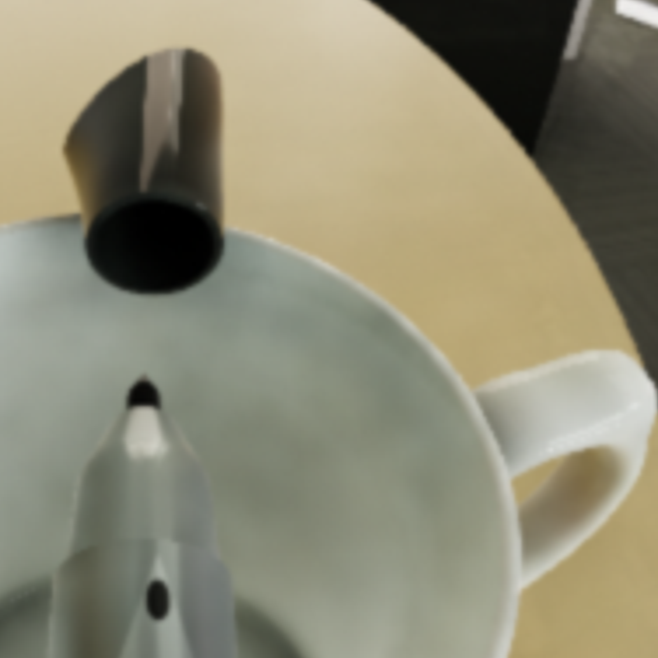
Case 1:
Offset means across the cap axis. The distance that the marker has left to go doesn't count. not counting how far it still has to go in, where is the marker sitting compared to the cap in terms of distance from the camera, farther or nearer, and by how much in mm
nearer, 2.3 mm
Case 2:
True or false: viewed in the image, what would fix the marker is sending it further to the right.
True
